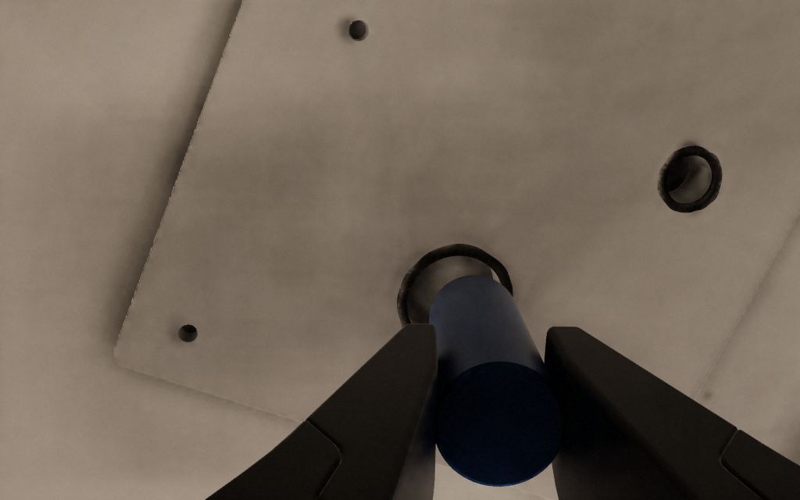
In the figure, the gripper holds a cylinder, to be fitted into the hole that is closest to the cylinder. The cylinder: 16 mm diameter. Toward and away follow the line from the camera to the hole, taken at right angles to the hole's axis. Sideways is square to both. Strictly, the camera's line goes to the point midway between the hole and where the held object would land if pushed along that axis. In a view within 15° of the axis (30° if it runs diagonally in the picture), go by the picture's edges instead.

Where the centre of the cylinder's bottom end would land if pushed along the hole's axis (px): [464, 303]
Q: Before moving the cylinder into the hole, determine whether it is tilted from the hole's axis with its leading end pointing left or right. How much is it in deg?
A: Right, 5°
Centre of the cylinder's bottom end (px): [473, 317]
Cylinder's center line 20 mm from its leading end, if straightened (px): [502, 365]
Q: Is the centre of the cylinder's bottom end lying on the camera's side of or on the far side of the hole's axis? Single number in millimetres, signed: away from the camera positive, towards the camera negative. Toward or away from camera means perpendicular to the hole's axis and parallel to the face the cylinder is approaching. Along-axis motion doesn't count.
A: 1.1
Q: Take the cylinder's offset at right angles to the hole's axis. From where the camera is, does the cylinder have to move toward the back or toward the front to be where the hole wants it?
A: front
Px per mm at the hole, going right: 5.3
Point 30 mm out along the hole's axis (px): [496, 373]
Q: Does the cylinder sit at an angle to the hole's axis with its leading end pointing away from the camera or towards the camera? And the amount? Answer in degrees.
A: Away, 11°
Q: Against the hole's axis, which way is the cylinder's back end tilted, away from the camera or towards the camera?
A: Towards
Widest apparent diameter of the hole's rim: 99 px
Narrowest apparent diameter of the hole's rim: 90 px
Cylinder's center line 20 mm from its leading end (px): [481, 351]
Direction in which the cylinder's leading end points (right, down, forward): [0.03, -0.18, 0.98]
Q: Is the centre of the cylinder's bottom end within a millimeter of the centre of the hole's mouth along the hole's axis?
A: No
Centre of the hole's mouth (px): [455, 302]
